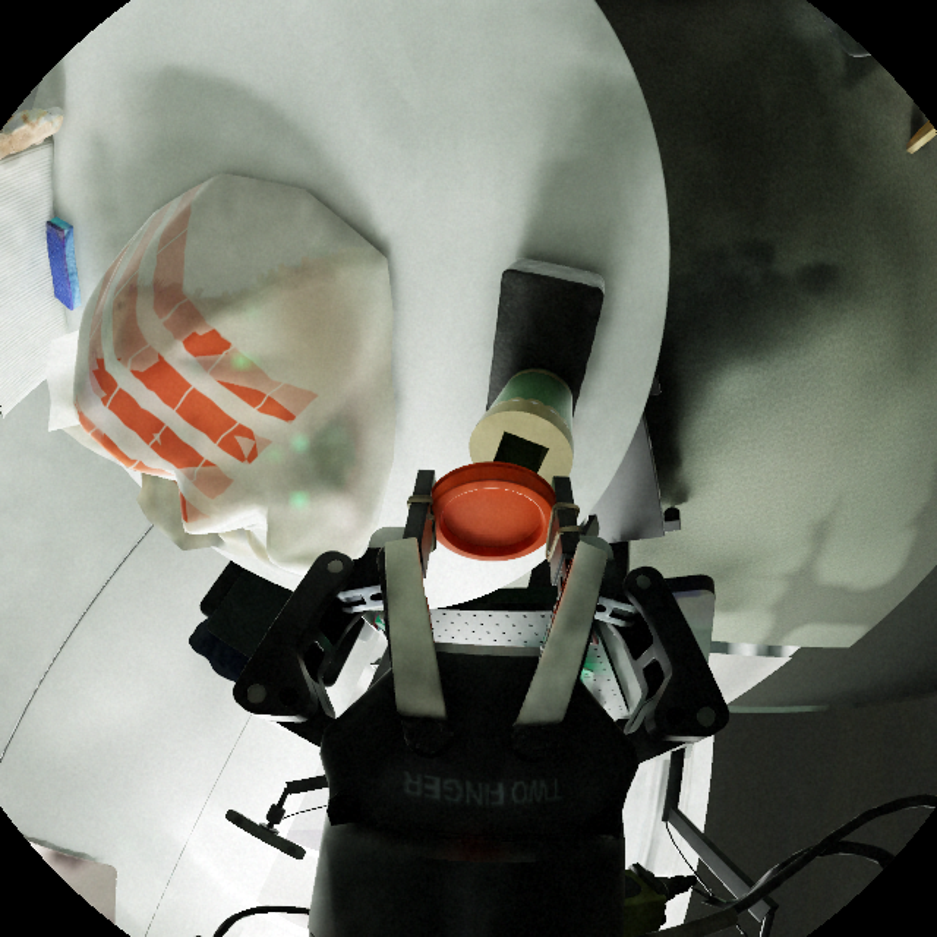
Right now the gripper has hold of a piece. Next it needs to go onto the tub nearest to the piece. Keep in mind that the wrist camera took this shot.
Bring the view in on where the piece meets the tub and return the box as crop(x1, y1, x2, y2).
crop(380, 350, 630, 600)
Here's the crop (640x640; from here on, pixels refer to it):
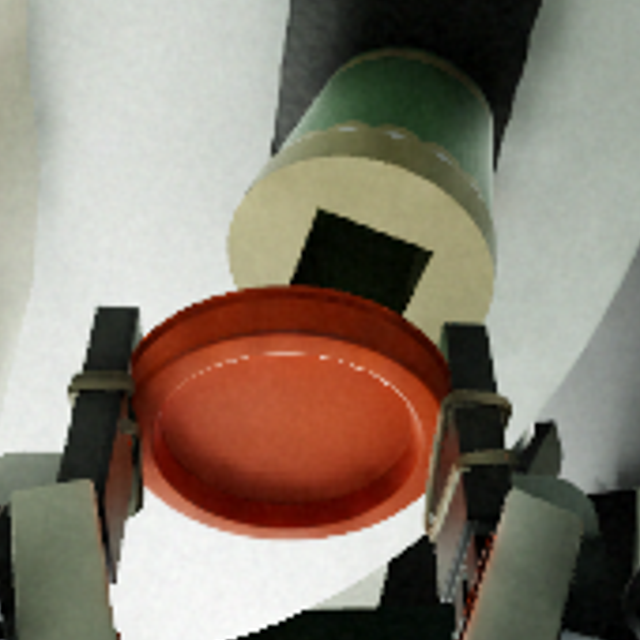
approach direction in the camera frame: [0.29, -0.64, 0.71]
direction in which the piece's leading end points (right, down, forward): [0.06, -0.67, 0.74]
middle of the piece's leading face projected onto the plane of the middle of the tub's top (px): (329, 290)
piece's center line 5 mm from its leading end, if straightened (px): (278, 435)

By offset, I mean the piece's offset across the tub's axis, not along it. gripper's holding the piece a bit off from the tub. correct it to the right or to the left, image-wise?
to the right

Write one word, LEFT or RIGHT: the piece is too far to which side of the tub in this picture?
LEFT

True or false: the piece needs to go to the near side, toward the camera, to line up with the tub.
True

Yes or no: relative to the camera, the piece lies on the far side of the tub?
Yes

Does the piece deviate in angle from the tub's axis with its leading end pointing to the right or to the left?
left

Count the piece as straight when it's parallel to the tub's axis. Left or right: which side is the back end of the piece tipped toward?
Right
